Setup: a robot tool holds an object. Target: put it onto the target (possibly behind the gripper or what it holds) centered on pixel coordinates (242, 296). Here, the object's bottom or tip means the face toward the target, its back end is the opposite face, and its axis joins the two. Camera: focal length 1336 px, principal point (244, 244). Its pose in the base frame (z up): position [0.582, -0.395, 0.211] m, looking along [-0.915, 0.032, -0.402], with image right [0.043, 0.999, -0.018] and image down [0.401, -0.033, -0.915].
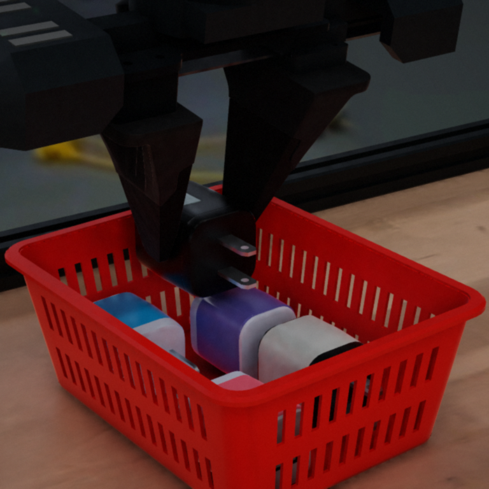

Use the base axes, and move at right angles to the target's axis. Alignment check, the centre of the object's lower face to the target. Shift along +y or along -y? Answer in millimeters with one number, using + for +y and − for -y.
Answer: 17
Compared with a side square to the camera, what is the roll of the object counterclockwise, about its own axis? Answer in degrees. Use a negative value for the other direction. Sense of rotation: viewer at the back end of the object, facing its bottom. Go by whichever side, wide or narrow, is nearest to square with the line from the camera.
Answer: 35
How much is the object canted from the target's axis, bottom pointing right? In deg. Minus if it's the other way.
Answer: -1
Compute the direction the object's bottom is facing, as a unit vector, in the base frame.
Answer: [-0.01, -0.01, -1.00]
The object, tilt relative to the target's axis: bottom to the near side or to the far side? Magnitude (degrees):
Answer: 0°
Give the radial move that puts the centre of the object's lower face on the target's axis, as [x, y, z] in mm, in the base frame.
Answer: [11.3, 17.1, 0.0]
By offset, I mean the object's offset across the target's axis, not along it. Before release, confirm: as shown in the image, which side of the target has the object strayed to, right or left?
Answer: Left
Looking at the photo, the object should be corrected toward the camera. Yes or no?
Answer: Yes
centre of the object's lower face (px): (195, 277)
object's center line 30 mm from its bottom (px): (193, 203)
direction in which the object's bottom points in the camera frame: [0.00, 0.91, 0.41]
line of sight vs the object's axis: 65°
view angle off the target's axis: 64°
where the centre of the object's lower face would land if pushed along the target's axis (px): (195, 284)
